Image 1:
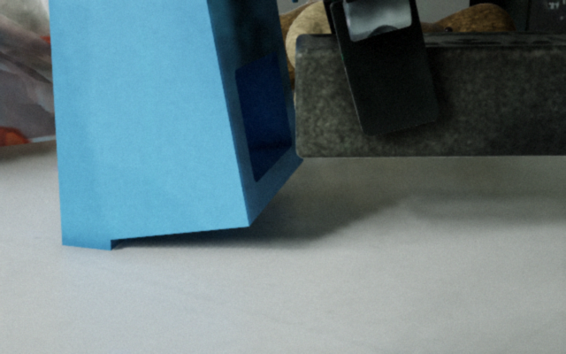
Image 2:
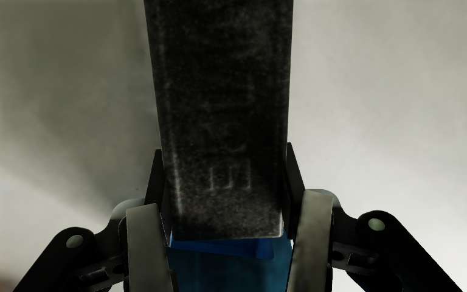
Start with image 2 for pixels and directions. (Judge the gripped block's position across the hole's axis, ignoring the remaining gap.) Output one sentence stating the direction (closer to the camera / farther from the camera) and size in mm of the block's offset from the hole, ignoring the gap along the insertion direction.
The block is 5.0 mm closer to the camera.

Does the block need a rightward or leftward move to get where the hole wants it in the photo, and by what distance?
Leftward, 1.5 mm

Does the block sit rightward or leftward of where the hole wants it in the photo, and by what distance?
Rightward, 1.5 mm

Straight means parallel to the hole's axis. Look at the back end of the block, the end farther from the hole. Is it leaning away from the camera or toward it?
Away

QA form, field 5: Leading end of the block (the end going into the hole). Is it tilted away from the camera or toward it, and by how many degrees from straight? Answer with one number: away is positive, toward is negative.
-7°

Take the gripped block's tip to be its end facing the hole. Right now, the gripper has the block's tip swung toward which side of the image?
Right

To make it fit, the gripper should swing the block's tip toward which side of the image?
Left

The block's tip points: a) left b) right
b
